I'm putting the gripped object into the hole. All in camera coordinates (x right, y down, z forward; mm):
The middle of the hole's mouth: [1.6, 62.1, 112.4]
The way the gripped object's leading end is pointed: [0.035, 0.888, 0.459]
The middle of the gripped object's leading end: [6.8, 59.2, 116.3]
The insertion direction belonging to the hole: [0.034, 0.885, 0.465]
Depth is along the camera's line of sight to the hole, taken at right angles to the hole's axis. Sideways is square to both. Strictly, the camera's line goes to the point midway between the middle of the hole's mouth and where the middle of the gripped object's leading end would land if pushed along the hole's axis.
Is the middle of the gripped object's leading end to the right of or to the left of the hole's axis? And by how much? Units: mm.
5.3 mm right

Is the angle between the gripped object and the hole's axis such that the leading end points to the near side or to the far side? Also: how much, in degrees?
0.4 degrees to the near side

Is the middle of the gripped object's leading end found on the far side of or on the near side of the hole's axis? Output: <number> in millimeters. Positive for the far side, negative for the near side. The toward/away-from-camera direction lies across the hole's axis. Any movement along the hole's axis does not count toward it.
4.8
